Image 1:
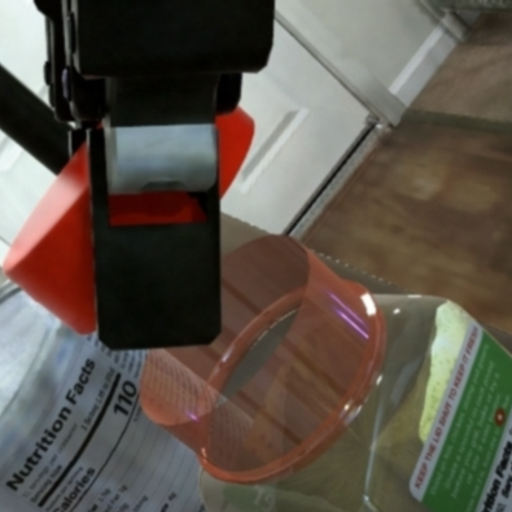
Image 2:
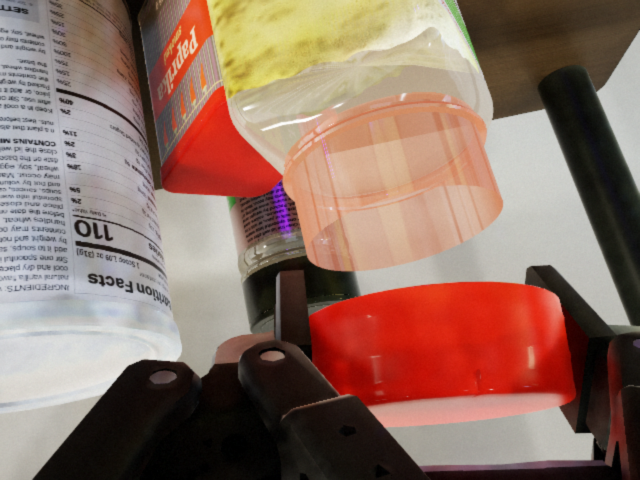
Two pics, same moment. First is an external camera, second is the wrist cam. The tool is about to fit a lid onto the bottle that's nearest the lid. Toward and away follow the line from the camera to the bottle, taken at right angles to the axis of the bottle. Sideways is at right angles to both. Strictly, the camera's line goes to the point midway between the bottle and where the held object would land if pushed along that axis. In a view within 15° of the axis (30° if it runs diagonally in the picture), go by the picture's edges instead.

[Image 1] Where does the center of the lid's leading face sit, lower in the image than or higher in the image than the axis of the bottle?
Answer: Higher
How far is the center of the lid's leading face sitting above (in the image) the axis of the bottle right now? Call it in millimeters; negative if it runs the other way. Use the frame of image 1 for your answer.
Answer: 8.3
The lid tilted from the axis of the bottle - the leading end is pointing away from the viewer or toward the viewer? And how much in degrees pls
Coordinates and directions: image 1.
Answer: 9 degrees toward
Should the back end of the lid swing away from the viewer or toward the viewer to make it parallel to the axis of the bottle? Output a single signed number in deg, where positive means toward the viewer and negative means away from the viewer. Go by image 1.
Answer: 9
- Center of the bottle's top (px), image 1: (278, 374)
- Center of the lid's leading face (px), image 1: (161, 225)
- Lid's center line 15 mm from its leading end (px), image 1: (104, 179)
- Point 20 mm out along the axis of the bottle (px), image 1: (213, 322)
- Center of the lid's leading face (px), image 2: (427, 318)
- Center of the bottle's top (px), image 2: (385, 166)
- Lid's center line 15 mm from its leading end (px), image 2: (436, 388)
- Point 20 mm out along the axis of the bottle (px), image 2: (406, 239)
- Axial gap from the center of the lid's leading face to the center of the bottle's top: 41.8 mm
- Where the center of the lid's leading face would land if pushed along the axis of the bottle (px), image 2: (380, 152)
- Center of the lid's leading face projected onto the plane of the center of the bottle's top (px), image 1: (298, 342)
